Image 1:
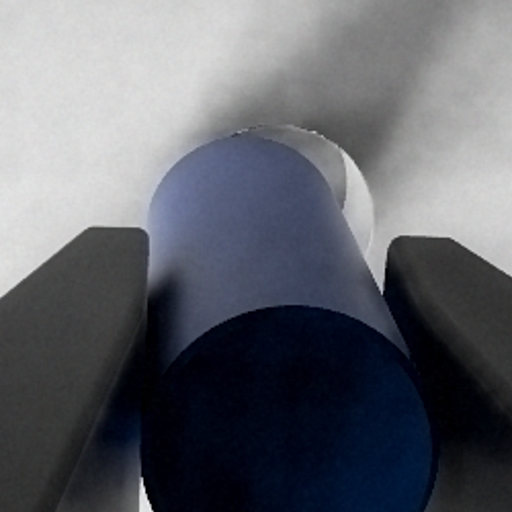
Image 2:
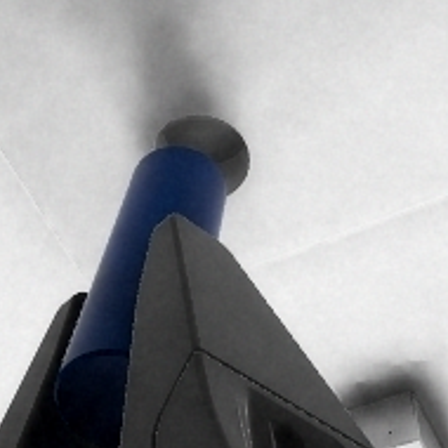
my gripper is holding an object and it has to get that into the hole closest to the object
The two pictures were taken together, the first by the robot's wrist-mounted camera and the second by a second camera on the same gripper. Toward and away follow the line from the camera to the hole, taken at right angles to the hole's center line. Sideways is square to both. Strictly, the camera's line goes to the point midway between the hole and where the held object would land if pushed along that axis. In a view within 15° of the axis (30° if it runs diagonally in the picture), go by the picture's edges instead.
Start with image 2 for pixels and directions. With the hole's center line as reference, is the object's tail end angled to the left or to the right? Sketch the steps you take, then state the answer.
Leading end at (179, 187)
30 mm back along its center line: (147, 302)
If it were straight, that would be at (156, 299)
The difference has a component of 7.9 px to the left
At about 7.33 px/mm, that's 7.9 / 7.33 = 1.1 mm
Its tail end leans asin(1.1 / 30) = 2° that way, so its leading end points to the right
So: Left
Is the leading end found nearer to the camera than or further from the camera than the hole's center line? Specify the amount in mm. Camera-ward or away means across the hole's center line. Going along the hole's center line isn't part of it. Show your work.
Image 2: leading end at (179, 187), hole at (200, 159)
Image 1: leading end at (243, 230), hole at (275, 221)
Let g be the gap along the axis, d the offset away from image 2's camera, and s the offset to the right in image 2
s ≈ -2.6 mm
In image 2 it looks 5.1 mm out along the axis: 0.49 g + 0.87 d + 0.02 s = 5.1
In image 1 it looks -2.7 mm across the axis (right is positive): -0.99 d + 0.14 s = -2.7
Solving: g = 6.3 mm, d = 2.4 mm
So: 2.4 mm further
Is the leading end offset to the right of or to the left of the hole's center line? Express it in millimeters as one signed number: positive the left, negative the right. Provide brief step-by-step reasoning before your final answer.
Leading end at (179, 187), hole at (200, 159)
Gap along the axis ≈ 6.4 mm
Pushed straight in, it lands at (183, 168)
Its miss has a component of 15.0 px to the left
Scale that way ≈ 5.8 px/mm
Offset = 15.0 / 5.8 = 2.6 mm
So: 2.6
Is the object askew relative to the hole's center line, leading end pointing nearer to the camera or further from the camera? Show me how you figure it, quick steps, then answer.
If it were straight, the object would be seen about 31° from end-on
It's seen about 33° from end-on
Its tail end leans 33 - 31 = 2° further from the camera, so its leading end points nearer to the camera
So: Nearer
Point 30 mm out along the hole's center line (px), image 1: (324, 331)
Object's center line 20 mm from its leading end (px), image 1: (257, 299)
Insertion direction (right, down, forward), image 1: [-0.09, -0.13, 0.99]
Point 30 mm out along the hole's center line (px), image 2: (182, 261)
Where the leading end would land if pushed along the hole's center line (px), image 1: (236, 211)
